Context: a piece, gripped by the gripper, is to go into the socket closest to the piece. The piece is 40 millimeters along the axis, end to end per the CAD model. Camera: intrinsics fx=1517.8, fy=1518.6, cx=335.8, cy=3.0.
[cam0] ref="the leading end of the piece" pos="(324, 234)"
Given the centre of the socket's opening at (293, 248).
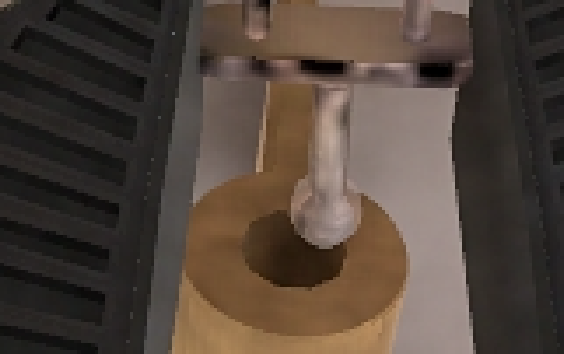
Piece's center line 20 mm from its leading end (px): (332, 97)
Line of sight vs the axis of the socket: 45°
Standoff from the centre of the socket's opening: 2.3 mm
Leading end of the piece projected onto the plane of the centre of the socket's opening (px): (321, 249)
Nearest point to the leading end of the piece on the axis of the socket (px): (296, 233)
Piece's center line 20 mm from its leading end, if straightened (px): (349, 89)

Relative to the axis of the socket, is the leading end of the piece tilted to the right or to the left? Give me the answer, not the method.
Right

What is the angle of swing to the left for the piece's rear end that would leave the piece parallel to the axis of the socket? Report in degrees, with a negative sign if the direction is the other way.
-4

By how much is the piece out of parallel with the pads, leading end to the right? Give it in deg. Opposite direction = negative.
1

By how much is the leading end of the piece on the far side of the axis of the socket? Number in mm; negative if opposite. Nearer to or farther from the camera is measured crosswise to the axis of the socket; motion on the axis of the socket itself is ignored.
0.6

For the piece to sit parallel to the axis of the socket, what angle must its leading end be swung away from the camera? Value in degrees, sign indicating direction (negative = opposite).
-4

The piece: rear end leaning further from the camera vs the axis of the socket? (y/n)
No
